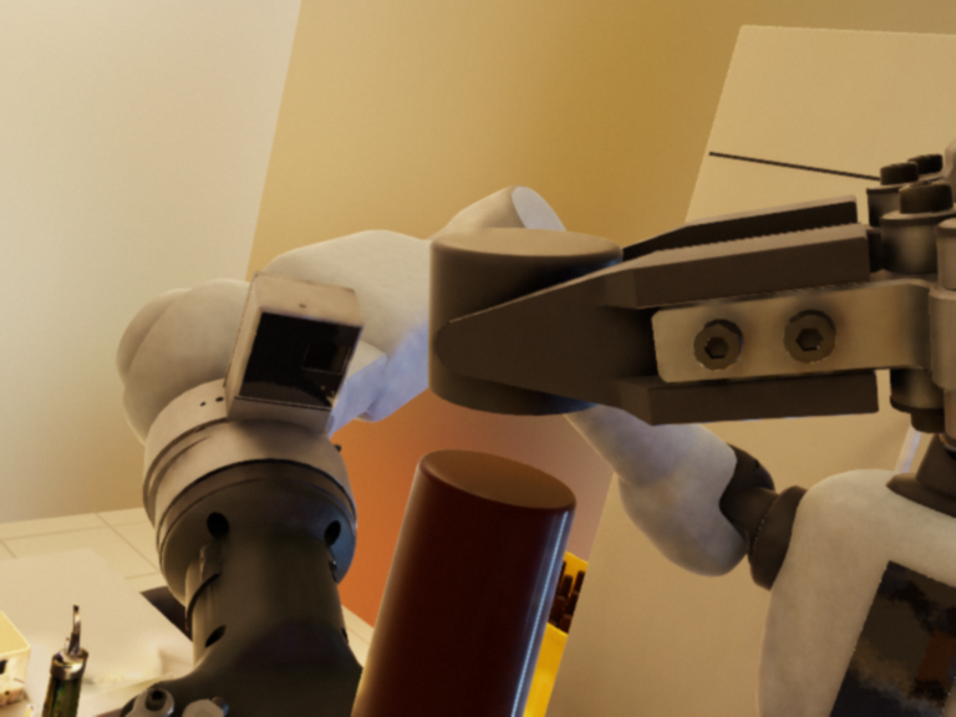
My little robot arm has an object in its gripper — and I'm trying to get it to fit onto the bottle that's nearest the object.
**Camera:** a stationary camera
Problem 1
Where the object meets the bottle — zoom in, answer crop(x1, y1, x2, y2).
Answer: crop(290, 257, 750, 717)
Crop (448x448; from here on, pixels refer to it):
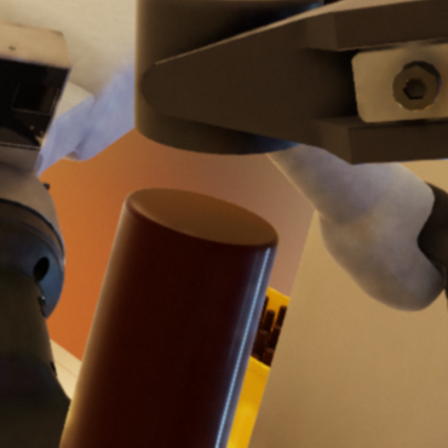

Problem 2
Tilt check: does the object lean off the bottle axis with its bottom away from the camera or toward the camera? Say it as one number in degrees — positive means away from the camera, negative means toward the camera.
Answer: 9

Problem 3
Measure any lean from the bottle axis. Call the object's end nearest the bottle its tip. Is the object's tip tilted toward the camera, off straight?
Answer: No.

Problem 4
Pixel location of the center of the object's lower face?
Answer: (223, 123)

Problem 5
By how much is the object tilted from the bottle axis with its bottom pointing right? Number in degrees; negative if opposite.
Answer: 11

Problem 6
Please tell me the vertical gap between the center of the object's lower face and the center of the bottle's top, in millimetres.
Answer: 16.6 mm

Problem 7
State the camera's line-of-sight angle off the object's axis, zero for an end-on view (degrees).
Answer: 72°

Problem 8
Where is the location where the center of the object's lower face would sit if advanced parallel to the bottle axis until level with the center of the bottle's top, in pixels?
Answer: (199, 213)

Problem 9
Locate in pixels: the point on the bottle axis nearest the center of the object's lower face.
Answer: (226, 124)

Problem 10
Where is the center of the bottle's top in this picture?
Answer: (202, 214)

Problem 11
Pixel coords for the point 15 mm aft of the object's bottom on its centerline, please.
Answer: (227, 38)
